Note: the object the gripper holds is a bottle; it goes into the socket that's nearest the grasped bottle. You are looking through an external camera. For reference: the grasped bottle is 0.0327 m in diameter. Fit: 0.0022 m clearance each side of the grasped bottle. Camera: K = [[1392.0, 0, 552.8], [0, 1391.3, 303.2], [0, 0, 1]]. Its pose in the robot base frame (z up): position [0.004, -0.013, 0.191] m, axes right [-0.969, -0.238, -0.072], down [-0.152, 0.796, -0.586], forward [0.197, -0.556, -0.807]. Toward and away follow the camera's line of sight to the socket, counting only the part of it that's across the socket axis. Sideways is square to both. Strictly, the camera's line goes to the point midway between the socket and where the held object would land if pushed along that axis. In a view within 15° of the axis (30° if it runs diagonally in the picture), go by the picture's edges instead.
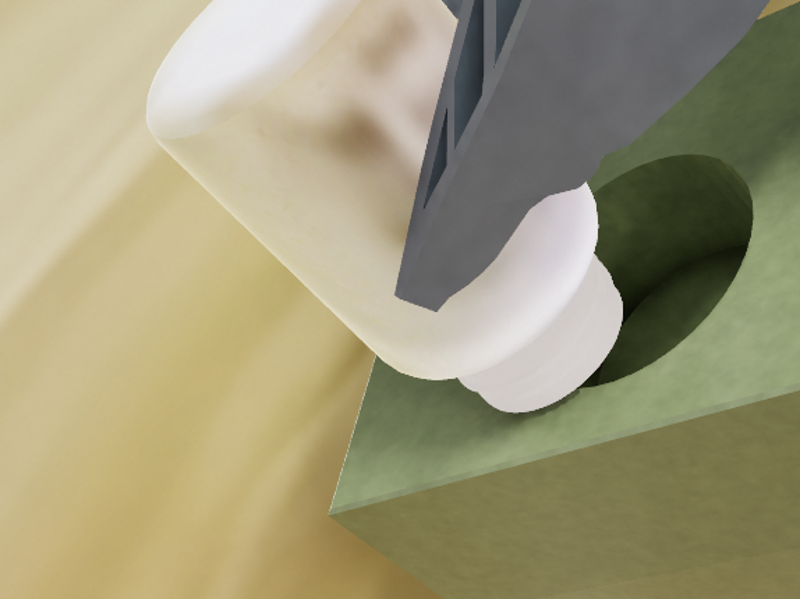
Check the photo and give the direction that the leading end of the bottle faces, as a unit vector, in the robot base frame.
[-0.51, 0.04, -0.86]
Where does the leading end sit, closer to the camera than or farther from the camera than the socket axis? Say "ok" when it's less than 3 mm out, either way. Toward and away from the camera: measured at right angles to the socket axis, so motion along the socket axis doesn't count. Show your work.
Leading end at [549, 342], socket at [626, 266]
Gap along the axis ≈ 0.8 mm
Pushed straight in, it lands at [553, 345]
Its miss has a component of 3.8 px closer to the camera
Scale that way ≈ 4.6 px/mm
Offset = 3.8 / 4.6 = 0.8 mm
Answer: ok
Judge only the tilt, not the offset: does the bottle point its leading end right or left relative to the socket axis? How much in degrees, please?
left, 3°
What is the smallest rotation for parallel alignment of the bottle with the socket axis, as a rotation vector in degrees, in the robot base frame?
[-2, 2, 1]
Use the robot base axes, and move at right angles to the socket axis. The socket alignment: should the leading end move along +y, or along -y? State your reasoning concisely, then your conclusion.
Move right ≈ 13.8 mm, along [-0.58, -0.72, 0.38]
Move farther from the camera ≈ 0.8 mm, along [0.61, -0.69, -0.39]
y: 13.8 × -0.72 + 0.8 × -0.69 = -10.5 mm
Answer: -y
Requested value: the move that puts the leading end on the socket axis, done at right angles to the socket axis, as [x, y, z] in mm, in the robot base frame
[-7.5, -10.5, 4.9]
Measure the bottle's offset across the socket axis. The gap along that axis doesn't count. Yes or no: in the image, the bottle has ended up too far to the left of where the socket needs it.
Yes
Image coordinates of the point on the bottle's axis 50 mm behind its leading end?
[294, 60]
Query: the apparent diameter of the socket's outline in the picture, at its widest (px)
290 px
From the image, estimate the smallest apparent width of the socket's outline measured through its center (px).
170 px
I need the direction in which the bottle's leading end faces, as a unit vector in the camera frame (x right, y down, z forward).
[0.54, 0.62, 0.57]
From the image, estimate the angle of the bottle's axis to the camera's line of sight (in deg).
54°
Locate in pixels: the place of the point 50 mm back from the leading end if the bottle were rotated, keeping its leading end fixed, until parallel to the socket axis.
[274, 80]
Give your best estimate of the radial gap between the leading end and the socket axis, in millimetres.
13.8 mm
